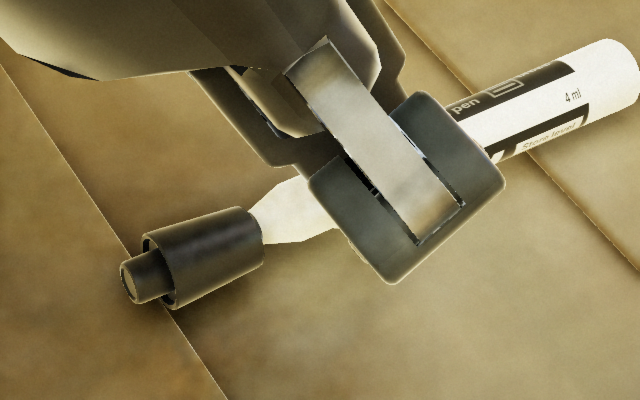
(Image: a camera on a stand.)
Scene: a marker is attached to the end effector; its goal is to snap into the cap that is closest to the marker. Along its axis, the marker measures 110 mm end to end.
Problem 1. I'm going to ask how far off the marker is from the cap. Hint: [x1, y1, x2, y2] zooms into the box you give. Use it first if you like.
[210, 180, 330, 300]
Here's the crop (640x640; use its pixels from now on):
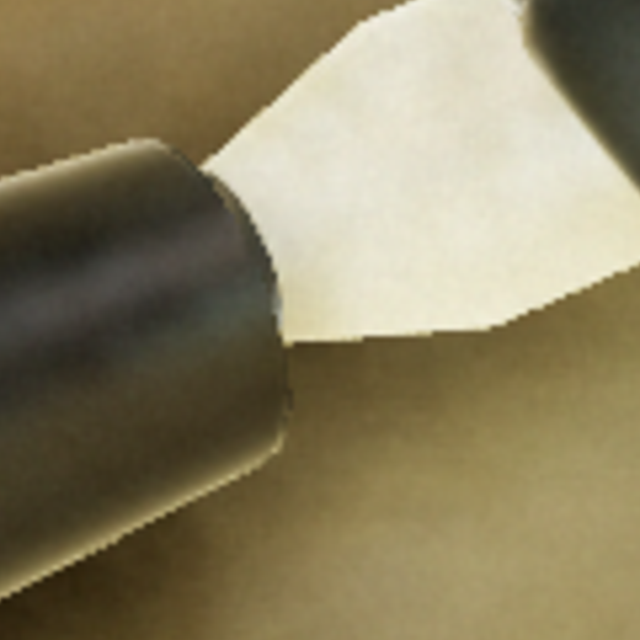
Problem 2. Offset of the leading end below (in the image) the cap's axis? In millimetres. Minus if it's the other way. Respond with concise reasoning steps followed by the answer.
Leading end at (234, 257), cap at (198, 301)
Gap along the axis ≈ 1.7 mm
Pushed straight in, it lands at (199, 271)
Its miss has a component of 27.4 px toward the top of the picture
Scale that way ≈ 23.27 px/mm
Offset = 27.4 / 23.27 = 1.2 mm
Final answer: -1.2
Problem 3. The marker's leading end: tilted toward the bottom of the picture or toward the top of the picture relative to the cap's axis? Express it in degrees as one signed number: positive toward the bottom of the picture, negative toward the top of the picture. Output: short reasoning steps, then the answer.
Leading end at (234, 257)
10 mm back along its center line: (430, 173)
If it were straight, that would be at (433, 177)
The difference has a component of 5.4 px toward the top of the picture
At about 23.01 px/mm, that's 5.4 / 23.01 = 0.2 mm
Its rear end leans asin(0.2 / 10) = 1° that way, so its leading end points toward the bottom of the picture
Final answer: 1
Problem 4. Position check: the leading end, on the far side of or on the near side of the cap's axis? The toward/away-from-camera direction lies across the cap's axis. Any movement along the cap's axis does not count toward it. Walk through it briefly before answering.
Leading end at (234, 257), cap at (198, 301)
Gap along the axis ≈ 1.7 mm
Pushed straight in, it lands at (199, 271)
Its miss has a component of 12.0 px to the near side
Scale that way ≈ 8.2 px/mm
Offset = 12.0 / 8.2 = 1.5 mm
Final answer: near side
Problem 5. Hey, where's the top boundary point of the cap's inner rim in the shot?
(136, 145)
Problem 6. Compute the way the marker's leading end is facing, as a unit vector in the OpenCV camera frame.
[-0.84, 0.36, -0.41]
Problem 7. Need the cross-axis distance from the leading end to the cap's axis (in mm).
1.9
